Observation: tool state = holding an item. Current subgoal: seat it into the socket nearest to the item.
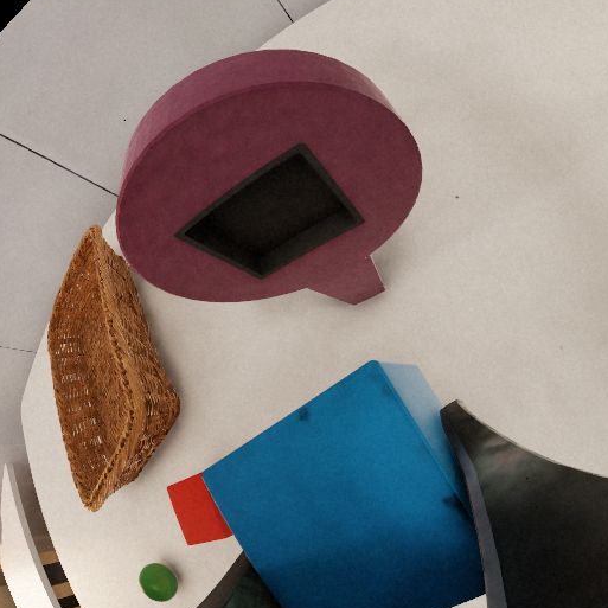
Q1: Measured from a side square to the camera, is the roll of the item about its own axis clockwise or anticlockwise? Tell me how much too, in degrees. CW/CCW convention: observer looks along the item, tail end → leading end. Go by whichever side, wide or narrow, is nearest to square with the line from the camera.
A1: anticlockwise, 25°
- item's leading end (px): (320, 412)
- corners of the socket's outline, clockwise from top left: (182, 234), (299, 151), (357, 221), (262, 275)
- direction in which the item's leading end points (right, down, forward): [-0.52, -0.83, 0.19]
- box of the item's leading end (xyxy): [197, 356, 416, 473]
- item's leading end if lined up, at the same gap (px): (332, 416)
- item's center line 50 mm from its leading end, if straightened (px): (384, 584)
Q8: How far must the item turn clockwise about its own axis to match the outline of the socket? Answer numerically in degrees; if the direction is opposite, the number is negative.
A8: -1
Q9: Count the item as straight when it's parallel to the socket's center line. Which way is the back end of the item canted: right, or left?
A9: It's canted right.
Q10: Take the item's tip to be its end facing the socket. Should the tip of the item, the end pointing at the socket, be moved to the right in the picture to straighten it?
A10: Yes
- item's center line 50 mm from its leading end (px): (418, 567)
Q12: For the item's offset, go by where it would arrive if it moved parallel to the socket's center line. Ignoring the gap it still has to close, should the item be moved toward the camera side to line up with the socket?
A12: No
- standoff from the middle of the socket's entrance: 78.4 mm
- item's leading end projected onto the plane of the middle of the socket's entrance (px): (260, 192)
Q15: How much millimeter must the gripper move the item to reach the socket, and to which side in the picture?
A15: 2.9 mm to the right
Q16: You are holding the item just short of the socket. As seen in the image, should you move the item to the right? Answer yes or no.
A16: Yes
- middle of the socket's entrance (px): (275, 224)
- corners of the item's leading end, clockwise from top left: (197, 473), (373, 356), (416, 362), (295, 438)
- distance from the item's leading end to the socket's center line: 21.0 mm
